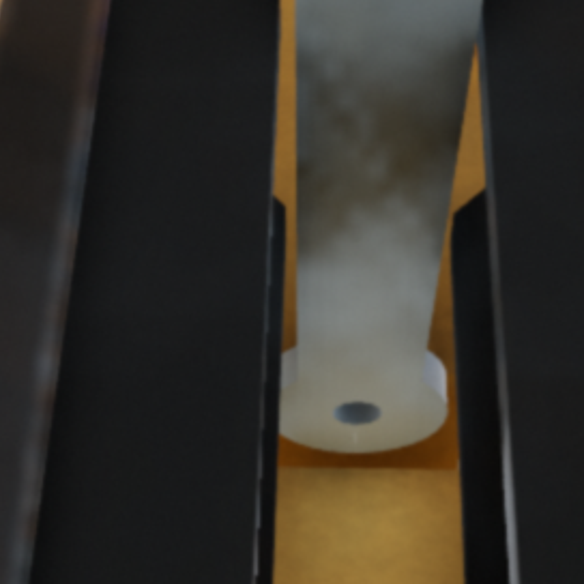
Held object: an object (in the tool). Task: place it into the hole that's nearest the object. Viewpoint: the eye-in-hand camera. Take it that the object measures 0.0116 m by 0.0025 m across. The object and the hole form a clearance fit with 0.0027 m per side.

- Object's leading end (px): [354, 435]
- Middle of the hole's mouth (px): [353, 418]
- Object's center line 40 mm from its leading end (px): [383, 51]
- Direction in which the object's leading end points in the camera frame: [-0.05, 0.60, 0.80]
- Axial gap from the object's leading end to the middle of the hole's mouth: 2 mm
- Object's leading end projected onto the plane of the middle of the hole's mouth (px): [352, 454]

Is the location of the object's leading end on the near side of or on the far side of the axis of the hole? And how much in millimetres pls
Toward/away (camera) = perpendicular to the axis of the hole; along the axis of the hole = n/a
Near side, 3 mm

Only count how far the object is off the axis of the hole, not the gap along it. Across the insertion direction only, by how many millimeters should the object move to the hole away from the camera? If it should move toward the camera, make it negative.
+3 mm

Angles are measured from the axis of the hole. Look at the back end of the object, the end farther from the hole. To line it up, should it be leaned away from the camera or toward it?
Away

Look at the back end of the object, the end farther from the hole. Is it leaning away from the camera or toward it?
Toward it

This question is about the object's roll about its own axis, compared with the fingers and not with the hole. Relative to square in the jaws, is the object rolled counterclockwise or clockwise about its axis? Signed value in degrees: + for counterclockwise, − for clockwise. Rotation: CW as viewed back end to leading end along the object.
0

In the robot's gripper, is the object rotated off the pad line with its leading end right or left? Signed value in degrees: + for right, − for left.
-1
